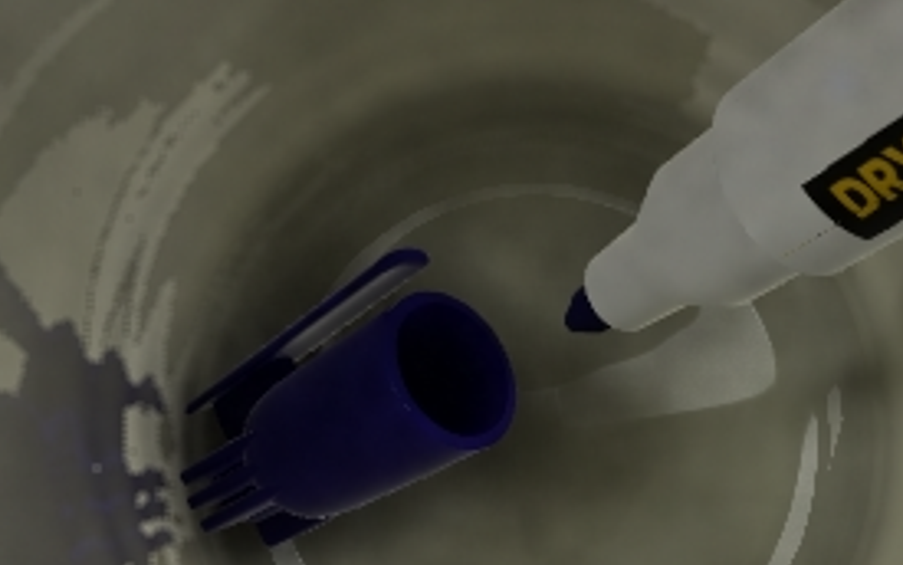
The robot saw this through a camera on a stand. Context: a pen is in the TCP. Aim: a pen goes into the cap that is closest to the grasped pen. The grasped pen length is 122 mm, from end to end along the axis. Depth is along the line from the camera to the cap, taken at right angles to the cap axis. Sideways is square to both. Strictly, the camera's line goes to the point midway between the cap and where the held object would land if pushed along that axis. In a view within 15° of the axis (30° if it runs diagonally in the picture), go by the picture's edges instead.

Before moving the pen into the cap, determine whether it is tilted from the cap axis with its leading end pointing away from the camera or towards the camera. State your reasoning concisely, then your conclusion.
If it were straight, the pen would be seen about 52° from end-on
It's seen about 42° from end-on
Its back end leans 52 - 42 = 10° towards the camera, so its leading end points away from the camera
Final answer: away
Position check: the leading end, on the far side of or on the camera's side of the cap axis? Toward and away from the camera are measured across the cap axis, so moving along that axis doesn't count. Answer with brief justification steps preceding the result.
Leading end at [570, 324], cap at [454, 369]
Gap along the axis ≈ 10.7 mm
Pushed straight in, it lands at [493, 366]
Its miss has a component of 35.1 px away from the camera
Scale that way ≈ 7.2 px/mm
Offset = 35.1 / 7.2 = 4.9 mm
Final answer: far side
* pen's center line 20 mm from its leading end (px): [714, 229]
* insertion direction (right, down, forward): [-0.72, 0.28, 0.64]
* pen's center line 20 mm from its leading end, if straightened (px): [744, 229]
